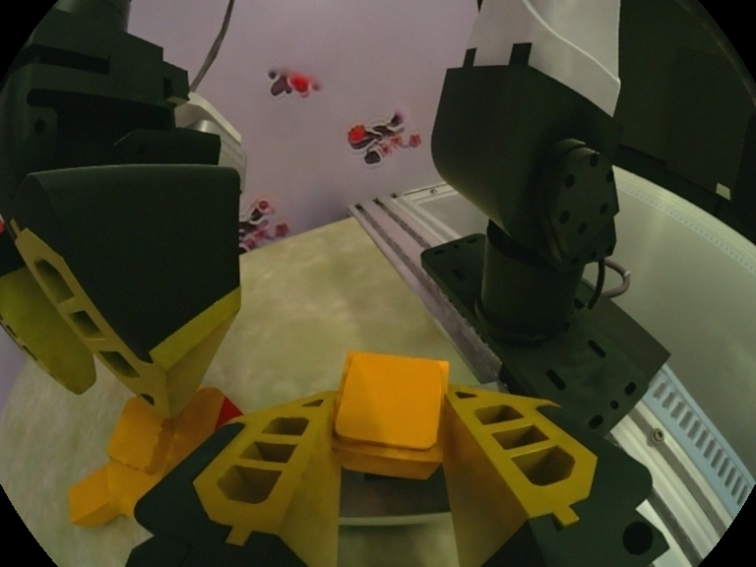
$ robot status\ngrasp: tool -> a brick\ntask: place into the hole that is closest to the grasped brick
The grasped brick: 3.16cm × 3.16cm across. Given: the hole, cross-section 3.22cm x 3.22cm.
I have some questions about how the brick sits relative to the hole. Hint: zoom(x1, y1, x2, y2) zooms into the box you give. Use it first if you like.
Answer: zoom(320, 360, 490, 530)
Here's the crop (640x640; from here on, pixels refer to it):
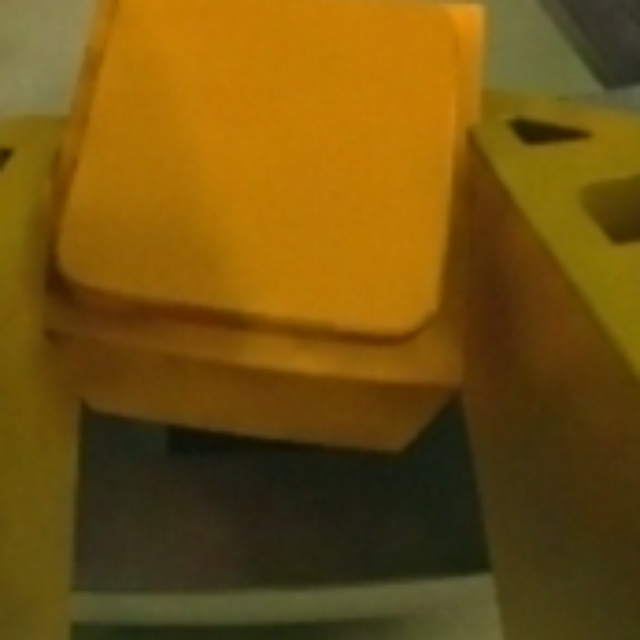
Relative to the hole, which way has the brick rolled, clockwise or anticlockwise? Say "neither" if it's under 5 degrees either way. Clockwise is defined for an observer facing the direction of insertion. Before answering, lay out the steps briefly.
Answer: Across its lower end, its midline runs from (120, 270) to (417, 308)
Matched to the hole, that would run from (118, 294) to (417, 283)
So it's rolled about 10° clockwise
So: clockwise
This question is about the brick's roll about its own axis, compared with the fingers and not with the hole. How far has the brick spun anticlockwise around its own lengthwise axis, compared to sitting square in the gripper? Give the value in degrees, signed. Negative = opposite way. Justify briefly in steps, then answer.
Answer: Across its lower end, its midline runs from (120, 270) to (417, 308)
Square in the fingers, that would run from (117, 297) to (417, 280)
So it's rolled about 11° clockwise
So: -11
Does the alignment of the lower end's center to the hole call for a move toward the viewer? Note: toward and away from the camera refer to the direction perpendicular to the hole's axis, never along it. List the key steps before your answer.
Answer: Lower end at (268, 292), hole at (266, 320)
Gap along the axis ≈ 12.9 mm
Pushed straight in, it lands at (280, 331)
Its miss has a component of 14.7 px toward the viewer
Scale that way ≈ 7.81 px/mm
Offset = 14.7 / 7.81 = 1.9 mm
So: no
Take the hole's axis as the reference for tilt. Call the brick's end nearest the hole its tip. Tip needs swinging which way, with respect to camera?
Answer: Toward the camera.
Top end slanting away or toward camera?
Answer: toward
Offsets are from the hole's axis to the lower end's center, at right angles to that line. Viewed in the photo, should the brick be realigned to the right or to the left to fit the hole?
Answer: Left
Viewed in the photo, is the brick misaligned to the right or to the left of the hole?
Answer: Right
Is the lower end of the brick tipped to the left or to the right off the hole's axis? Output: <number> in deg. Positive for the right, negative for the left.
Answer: -4
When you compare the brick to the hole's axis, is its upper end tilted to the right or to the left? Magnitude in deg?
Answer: right, 4 degrees
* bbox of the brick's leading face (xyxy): [90, 140, 429, 452]
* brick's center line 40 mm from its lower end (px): (267, 154)
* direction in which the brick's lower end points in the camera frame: [0.04, 0.71, 0.71]
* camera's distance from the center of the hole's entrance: 13.4 cm
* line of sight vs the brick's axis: 15 degrees
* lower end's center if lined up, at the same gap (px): (252, 280)
